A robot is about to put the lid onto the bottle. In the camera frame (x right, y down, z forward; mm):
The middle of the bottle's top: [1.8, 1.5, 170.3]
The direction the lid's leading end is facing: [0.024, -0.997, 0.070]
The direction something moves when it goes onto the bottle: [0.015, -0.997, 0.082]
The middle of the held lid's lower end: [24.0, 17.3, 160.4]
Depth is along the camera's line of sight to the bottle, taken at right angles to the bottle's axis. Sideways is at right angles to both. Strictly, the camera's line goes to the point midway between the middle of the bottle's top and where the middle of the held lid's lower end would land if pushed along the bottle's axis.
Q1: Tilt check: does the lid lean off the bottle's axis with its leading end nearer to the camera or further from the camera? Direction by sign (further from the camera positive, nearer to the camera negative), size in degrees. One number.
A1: -0.6

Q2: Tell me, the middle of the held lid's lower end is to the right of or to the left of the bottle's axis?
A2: right

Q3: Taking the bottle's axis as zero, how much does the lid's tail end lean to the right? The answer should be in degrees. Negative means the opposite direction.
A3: -0.6

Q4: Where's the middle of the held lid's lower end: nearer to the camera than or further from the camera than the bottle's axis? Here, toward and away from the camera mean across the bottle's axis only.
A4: nearer
